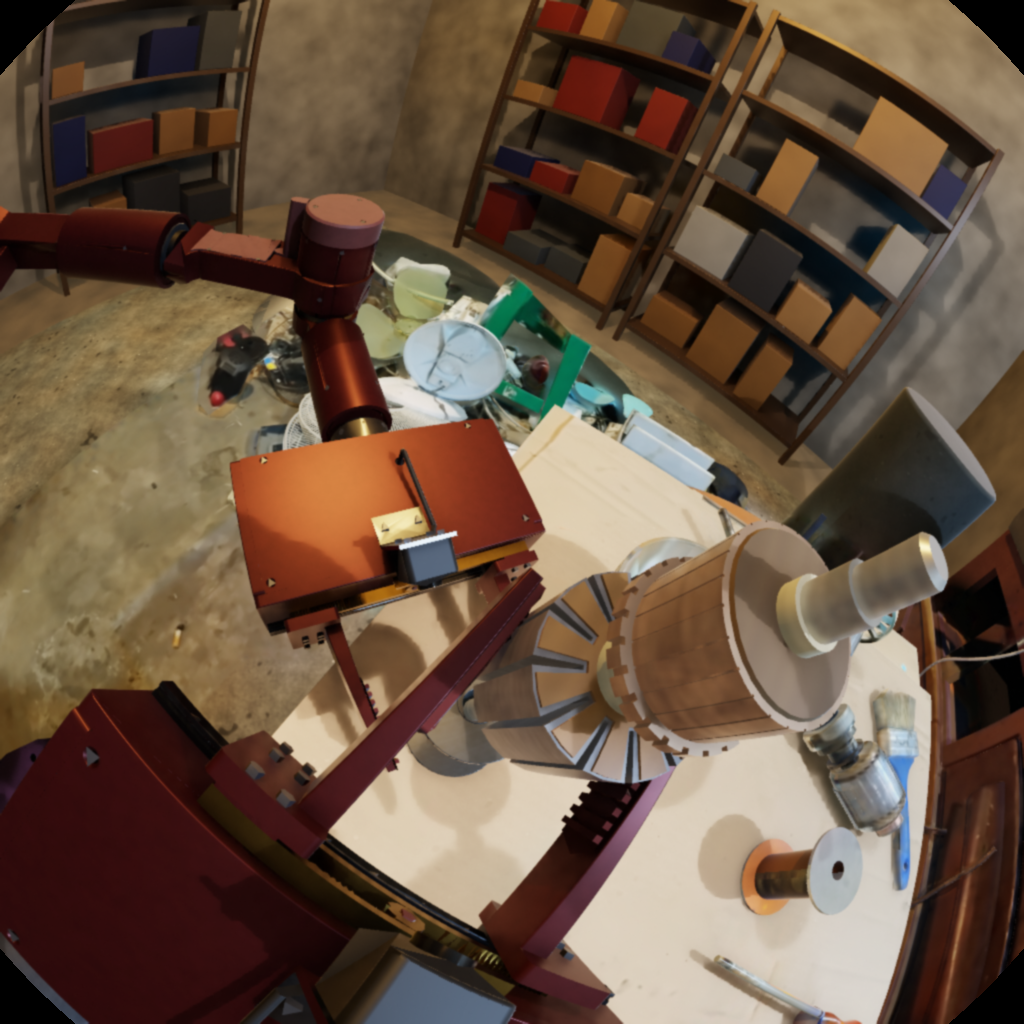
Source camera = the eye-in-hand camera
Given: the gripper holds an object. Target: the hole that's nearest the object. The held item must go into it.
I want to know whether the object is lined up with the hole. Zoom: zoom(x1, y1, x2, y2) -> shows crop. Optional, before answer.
zoom(420, 670, 520, 770)
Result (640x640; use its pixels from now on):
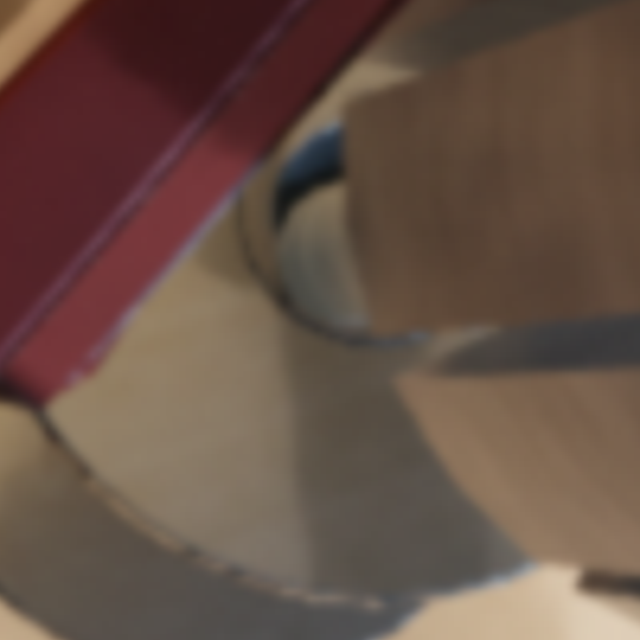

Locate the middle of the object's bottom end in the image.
(344, 255)

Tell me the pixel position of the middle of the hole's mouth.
(372, 216)

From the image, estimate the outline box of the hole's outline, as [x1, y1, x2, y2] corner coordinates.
[276, 124, 466, 308]

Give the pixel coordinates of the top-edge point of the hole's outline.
(374, 124)

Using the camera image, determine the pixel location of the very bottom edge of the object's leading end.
(338, 325)

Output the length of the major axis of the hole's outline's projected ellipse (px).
196

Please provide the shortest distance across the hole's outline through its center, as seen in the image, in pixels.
180

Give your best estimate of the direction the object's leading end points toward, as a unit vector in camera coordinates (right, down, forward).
[-0.35, 0.44, 0.83]

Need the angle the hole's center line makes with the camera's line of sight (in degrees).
20

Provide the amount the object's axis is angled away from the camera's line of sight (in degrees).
16

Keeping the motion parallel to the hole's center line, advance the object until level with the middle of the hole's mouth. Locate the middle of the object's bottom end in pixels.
(334, 265)

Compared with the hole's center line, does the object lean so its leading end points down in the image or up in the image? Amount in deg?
10° up

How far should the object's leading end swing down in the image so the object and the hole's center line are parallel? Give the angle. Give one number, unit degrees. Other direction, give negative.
10

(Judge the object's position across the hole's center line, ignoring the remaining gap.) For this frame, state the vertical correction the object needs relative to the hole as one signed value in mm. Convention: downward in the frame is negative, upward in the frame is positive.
+3.9 mm

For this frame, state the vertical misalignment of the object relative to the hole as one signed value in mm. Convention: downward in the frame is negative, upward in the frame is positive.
-3.9 mm

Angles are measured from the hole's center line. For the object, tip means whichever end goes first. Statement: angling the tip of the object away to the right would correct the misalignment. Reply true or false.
true

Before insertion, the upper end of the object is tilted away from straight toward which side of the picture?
Right
